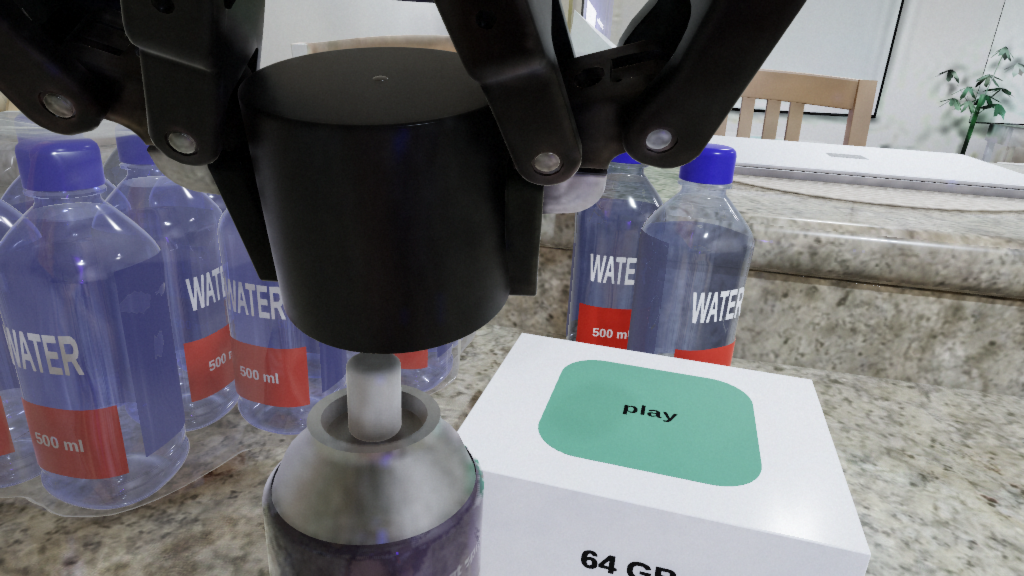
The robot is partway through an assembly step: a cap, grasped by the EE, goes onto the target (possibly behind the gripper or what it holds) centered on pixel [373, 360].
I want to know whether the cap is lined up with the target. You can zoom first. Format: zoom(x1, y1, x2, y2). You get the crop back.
zoom(240, 100, 630, 490)
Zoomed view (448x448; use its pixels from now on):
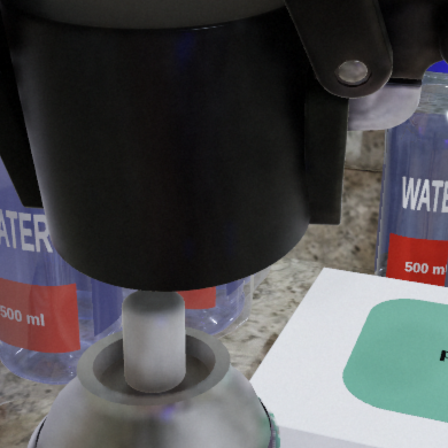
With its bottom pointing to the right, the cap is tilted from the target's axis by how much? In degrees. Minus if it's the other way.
4
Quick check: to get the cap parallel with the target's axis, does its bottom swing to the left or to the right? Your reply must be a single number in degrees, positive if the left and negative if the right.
4
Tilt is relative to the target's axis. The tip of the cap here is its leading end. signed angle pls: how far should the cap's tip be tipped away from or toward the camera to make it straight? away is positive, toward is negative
-13°
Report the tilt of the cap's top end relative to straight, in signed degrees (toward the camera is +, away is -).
+13°
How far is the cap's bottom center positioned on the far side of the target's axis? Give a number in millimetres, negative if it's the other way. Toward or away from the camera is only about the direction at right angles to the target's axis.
10.0
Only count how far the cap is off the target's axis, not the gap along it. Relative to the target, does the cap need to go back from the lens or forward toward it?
Forward toward the lens, 10.0 mm.
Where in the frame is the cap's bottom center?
(183,210)
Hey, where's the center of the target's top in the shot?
(153,298)
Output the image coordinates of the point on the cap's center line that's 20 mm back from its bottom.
(174,120)
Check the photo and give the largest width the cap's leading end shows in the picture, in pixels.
263
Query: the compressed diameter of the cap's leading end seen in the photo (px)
142
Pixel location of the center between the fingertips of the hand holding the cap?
(191,191)
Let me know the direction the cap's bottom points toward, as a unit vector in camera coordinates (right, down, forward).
[-0.02, 0.83, 0.56]
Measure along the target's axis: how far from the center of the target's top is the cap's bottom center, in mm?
14.4 mm
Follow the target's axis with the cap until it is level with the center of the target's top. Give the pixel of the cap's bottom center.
(183,275)
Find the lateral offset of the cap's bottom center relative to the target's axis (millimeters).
11.7
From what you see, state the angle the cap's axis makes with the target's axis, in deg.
13
